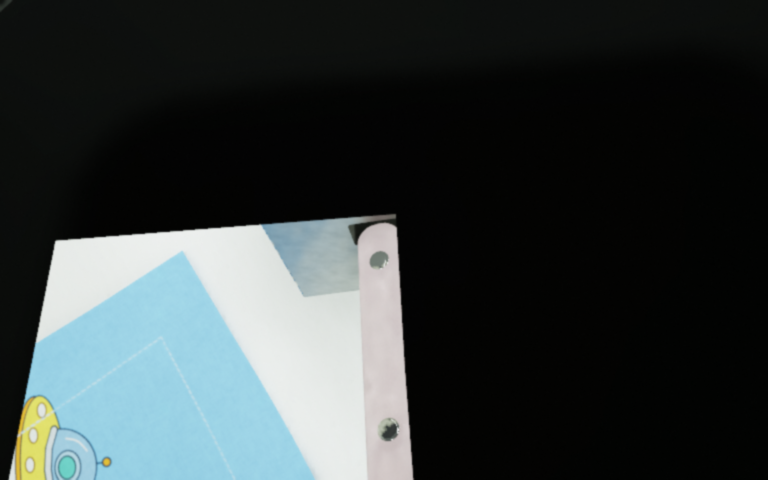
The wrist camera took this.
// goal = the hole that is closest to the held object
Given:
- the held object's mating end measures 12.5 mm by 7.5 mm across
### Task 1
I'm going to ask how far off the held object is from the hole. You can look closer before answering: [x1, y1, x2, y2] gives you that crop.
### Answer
[270, 170, 470, 370]
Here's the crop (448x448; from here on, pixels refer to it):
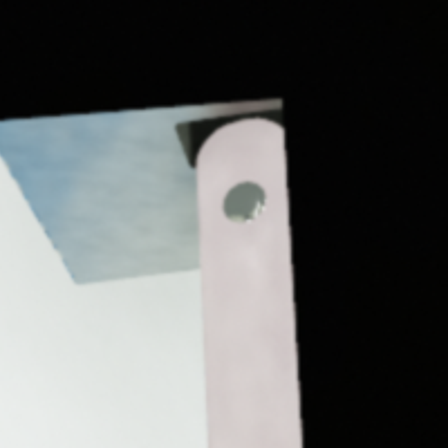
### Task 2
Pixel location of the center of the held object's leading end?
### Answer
(249, 132)
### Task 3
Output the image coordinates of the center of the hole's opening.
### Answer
(248, 138)
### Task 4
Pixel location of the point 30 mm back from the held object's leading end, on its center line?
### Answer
(263, 351)
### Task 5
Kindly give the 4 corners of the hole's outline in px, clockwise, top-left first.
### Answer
(173, 123), (309, 104), (320, 152), (191, 170)
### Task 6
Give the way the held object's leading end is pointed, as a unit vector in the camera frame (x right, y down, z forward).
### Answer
[-0.06, -0.86, 0.51]
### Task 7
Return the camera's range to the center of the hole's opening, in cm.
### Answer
19.6 cm
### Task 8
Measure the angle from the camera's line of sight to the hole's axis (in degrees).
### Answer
59°
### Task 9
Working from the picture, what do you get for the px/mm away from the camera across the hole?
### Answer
4.0
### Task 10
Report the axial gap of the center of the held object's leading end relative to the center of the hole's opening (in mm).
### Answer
0.3 mm
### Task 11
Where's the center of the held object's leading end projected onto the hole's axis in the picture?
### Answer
(248, 140)
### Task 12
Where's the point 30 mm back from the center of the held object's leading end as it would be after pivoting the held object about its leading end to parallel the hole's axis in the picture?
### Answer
(266, 351)
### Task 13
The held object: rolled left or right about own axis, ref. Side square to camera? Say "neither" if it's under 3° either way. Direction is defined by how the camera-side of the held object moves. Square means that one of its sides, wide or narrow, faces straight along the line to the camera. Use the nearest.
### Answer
Left
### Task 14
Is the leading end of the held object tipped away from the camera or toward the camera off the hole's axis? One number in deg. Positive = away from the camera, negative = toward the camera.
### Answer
0
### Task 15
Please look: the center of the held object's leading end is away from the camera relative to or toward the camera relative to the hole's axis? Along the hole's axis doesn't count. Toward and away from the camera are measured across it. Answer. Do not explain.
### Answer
Toward
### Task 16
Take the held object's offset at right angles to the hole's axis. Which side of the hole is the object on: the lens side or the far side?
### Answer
the lens side
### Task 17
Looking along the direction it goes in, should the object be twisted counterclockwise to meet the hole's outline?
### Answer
No.
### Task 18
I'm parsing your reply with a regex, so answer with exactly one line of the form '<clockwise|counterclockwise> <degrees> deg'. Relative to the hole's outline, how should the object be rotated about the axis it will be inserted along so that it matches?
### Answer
clockwise 12 deg
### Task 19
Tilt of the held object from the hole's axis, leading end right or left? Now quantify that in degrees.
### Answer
Right, 1°
